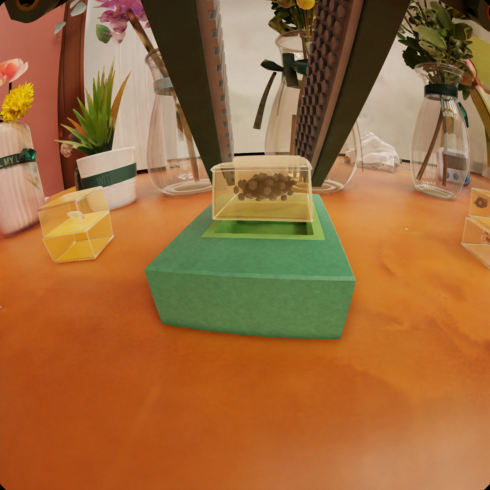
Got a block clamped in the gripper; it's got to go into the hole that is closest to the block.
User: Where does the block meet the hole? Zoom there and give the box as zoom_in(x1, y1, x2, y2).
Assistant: zoom_in(150, 100, 360, 310)
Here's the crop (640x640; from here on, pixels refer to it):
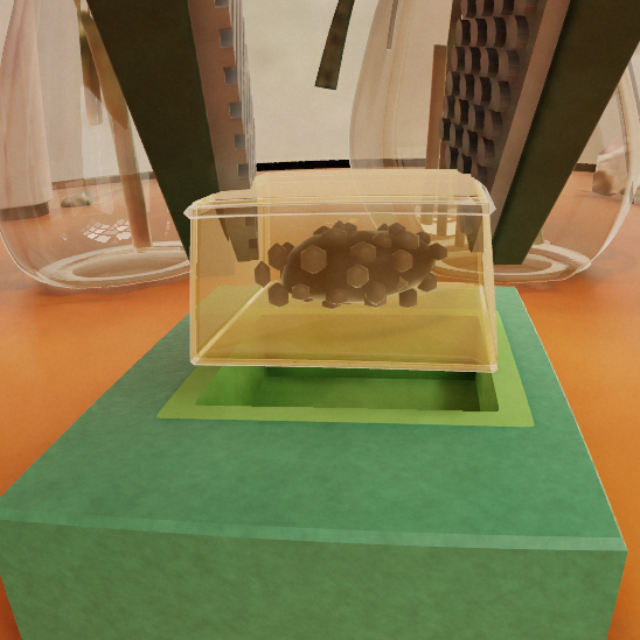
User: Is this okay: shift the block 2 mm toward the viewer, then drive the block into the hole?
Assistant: No. That move goes the wrong way. Move the block 2 mm away from the viewer. Then guide it straight in.
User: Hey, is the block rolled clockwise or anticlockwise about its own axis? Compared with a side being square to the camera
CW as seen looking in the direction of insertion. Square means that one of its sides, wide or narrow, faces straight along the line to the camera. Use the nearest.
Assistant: clockwise
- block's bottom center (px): [359, 320]
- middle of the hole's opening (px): [358, 352]
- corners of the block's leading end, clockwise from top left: [265, 286], [483, 288], [498, 374], [188, 366]
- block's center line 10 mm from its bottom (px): [356, 232]
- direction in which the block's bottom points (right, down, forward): [0.06, 0.90, 0.44]
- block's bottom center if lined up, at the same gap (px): [357, 316]
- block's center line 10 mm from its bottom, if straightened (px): [356, 232]
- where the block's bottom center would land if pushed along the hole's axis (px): [359, 357]
